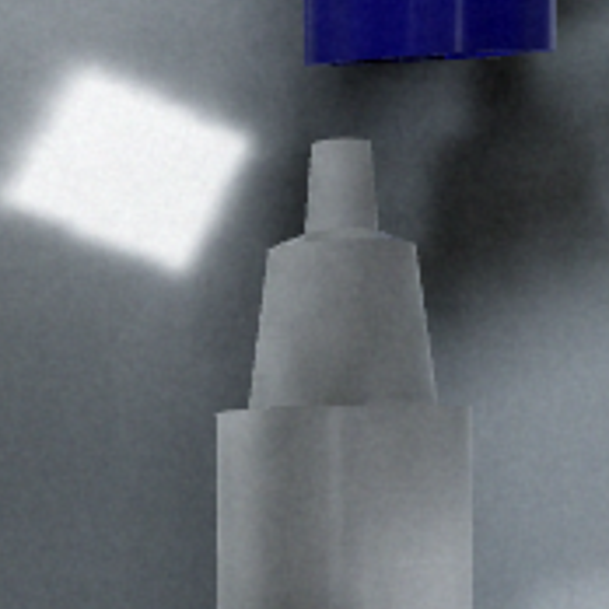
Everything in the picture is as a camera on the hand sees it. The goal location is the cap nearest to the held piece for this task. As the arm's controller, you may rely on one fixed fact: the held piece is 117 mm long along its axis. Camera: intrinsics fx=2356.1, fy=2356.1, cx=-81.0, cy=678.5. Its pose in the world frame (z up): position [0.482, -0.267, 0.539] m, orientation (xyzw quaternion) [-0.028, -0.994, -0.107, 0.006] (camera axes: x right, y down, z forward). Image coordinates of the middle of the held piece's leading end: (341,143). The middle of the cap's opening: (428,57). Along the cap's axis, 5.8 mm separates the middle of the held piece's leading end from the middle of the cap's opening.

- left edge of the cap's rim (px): (326,64)
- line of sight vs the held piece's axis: 81 deg
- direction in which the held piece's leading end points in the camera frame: [-0.01, -1.00, -0.06]
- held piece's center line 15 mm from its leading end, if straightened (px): (344,361)
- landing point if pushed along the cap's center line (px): (340,56)
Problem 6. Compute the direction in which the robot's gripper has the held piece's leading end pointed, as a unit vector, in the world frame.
[-0.04, -0.99, -0.16]
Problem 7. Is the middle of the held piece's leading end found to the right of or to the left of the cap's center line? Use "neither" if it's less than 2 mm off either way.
left
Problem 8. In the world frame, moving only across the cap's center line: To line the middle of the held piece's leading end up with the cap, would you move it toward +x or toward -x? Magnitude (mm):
-x, 9 mm
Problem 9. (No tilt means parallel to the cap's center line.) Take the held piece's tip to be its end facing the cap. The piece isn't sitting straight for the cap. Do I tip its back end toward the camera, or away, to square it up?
Away
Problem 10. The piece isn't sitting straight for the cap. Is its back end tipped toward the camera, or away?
Toward
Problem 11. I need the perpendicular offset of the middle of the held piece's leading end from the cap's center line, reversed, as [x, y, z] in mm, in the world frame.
[-9.4, 0.0, -14.7]
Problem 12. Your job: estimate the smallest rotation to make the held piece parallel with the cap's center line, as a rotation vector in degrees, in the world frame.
[-9, 0, 2]
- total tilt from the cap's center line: 9 deg
